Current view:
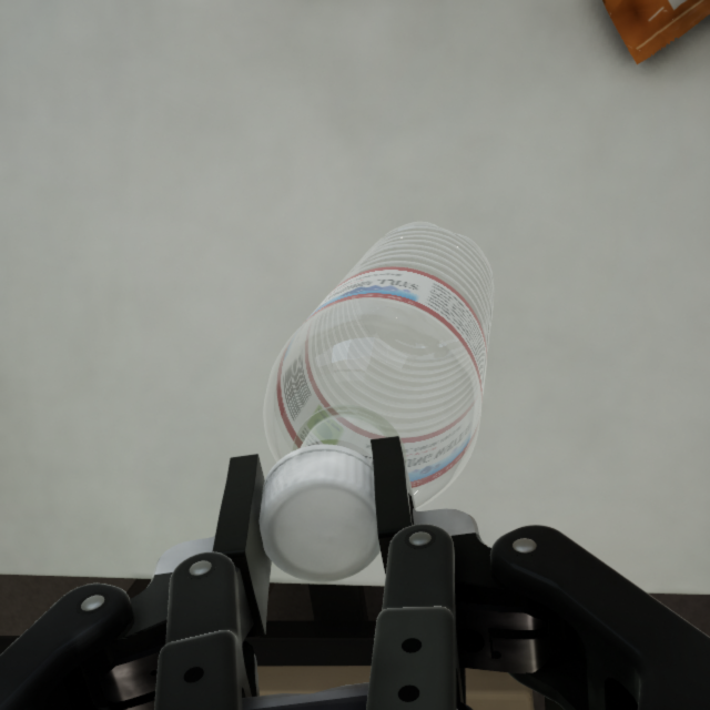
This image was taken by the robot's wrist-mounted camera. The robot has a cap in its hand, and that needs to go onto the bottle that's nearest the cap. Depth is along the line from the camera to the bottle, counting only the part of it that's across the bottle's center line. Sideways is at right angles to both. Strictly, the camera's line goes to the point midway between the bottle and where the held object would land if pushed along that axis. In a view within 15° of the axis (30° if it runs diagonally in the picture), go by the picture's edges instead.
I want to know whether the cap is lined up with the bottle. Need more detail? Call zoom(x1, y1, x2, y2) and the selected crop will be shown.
zoom(240, 410, 450, 620)
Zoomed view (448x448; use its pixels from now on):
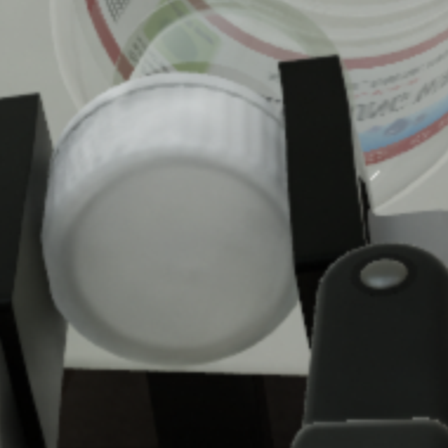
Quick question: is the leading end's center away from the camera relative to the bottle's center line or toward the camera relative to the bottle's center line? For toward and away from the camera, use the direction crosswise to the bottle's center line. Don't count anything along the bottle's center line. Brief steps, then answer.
Leading end at (177, 184), bottle at (231, 107)
Gap along the axis ≈ 18.3 mm
Pushed straight on, it lands at (212, 109)
Its miss has a component of 9.8 px away from the camera
Scale that way ≈ 7.37 px/mm
Offset = 9.8 / 7.37 = 1.3 mm
Answer: away
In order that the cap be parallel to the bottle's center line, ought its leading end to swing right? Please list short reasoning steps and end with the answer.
Leading end at (177, 184)
10 mm back along its center line: (176, 236)
If it were straight, that would be at (155, 231)
The difference has a component of 21.1 px right
At about 9.57 px/mm, that's 21.1 / 9.57 = 2.2 mm
Its tail end leans asin(2.2 / 10) = 13° that way, so its leading end points left
Answer: yes
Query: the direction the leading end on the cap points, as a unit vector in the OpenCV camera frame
[-0.02, -0.38, 0.92]
